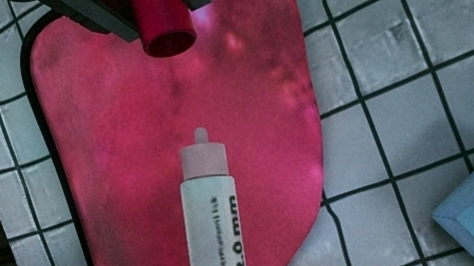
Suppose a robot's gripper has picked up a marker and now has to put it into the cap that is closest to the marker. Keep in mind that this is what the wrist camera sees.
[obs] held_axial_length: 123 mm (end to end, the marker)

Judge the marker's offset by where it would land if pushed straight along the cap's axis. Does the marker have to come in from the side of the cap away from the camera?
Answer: No
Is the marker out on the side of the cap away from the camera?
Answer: No
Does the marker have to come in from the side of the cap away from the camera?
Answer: No
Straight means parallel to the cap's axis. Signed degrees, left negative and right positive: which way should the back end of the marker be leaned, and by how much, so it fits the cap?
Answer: +10°
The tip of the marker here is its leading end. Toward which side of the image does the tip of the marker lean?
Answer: Right
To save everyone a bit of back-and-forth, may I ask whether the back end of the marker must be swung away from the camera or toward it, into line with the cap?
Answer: Away
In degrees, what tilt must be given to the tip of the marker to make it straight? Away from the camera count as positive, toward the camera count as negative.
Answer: -2°
